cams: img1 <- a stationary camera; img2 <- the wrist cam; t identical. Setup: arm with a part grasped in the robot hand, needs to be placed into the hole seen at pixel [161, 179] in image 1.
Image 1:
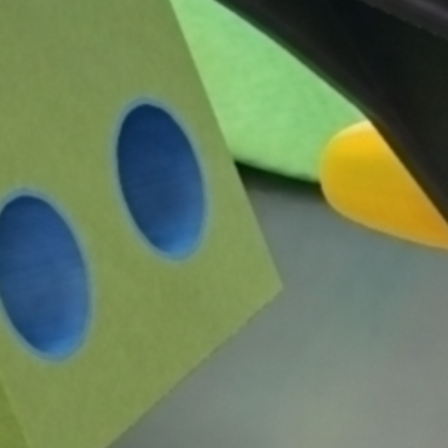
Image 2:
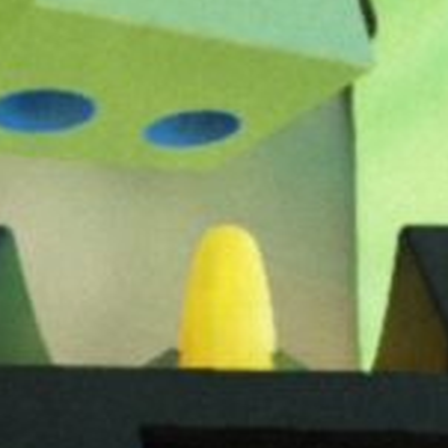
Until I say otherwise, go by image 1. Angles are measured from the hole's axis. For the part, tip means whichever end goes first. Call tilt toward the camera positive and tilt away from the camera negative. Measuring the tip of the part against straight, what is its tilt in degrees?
+4°

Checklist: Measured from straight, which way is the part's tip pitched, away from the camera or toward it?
The tip is pitched 4° toward the camera.

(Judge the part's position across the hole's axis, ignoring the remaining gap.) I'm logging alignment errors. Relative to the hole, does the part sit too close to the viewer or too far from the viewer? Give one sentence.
It sits too far from the viewer.

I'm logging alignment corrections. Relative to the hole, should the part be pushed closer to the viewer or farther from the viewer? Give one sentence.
It should be pushed closer to the viewer.

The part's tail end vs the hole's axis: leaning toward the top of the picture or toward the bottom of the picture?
down

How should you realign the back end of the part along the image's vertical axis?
Tilt it up

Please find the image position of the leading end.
(325, 169)

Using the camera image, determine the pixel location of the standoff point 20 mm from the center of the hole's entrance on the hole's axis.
(291, 145)

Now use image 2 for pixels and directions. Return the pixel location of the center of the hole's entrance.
(192, 129)

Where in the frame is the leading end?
(227, 225)

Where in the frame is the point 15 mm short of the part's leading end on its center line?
(227, 305)

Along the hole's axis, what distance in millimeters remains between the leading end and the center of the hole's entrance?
17.3 mm

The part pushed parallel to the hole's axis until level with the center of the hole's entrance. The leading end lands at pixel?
(216, 145)

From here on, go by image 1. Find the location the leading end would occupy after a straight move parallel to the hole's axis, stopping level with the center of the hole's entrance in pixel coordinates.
(214, 198)

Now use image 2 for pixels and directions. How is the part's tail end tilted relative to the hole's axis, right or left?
left

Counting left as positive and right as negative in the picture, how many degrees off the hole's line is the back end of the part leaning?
9°

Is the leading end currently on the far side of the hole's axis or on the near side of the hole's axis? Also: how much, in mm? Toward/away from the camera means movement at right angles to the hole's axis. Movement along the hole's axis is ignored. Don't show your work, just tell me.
11.4 mm to the far side

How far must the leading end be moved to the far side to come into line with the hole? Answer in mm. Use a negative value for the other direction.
-11.4

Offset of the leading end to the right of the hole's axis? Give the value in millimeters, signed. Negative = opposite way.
+4.7
